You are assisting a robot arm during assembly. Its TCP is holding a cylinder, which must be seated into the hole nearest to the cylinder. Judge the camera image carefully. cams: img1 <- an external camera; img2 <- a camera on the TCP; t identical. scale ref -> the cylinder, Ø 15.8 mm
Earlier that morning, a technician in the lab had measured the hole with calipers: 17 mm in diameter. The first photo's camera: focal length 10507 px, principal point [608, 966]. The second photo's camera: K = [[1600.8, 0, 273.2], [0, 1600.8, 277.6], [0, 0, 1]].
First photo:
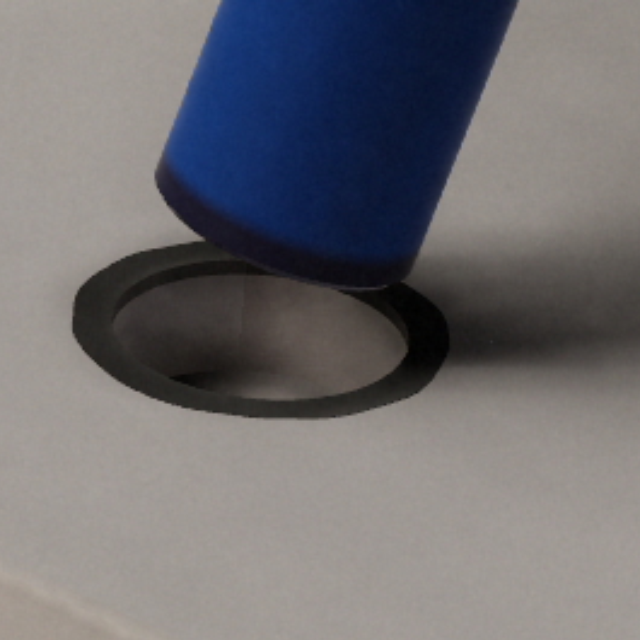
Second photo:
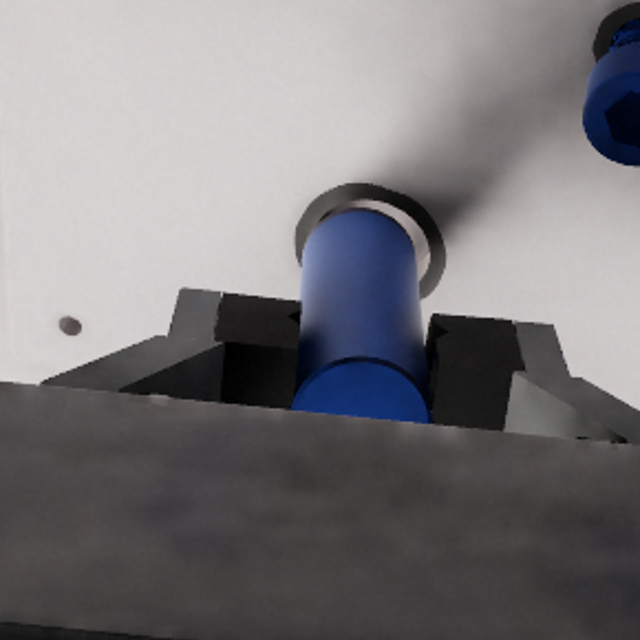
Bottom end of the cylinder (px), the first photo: [281, 226]
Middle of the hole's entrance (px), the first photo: [260, 329]
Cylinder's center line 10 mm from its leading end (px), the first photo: [340, 73]
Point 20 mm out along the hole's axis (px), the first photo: [287, 15]
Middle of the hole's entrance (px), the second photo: [369, 251]
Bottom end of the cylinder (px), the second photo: [358, 259]
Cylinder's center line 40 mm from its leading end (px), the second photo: [360, 386]
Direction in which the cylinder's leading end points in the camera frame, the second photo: [0.04, -0.38, 0.92]
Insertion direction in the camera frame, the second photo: [0.22, -0.56, 0.80]
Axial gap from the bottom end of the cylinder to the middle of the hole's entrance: 5.6 mm
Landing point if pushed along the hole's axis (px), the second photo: [365, 237]
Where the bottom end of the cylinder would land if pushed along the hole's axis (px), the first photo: [273, 312]
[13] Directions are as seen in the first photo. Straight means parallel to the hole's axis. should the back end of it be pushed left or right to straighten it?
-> left
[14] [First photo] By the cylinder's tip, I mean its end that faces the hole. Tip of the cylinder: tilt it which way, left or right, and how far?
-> 15° to the right
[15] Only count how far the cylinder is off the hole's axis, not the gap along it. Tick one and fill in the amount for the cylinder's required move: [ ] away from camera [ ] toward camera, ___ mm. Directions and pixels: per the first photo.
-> Toward camera, 2.2 mm
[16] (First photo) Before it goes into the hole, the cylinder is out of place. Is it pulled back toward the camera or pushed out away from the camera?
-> Pushed out
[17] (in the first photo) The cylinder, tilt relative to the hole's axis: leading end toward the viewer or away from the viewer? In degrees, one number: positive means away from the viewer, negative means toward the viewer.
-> -5
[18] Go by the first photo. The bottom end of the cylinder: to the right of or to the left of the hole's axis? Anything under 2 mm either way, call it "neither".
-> neither
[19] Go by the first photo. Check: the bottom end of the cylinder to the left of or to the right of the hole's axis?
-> Right
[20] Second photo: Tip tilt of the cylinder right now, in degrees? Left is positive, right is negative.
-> +7°
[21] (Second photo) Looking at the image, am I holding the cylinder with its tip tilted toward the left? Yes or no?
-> Yes
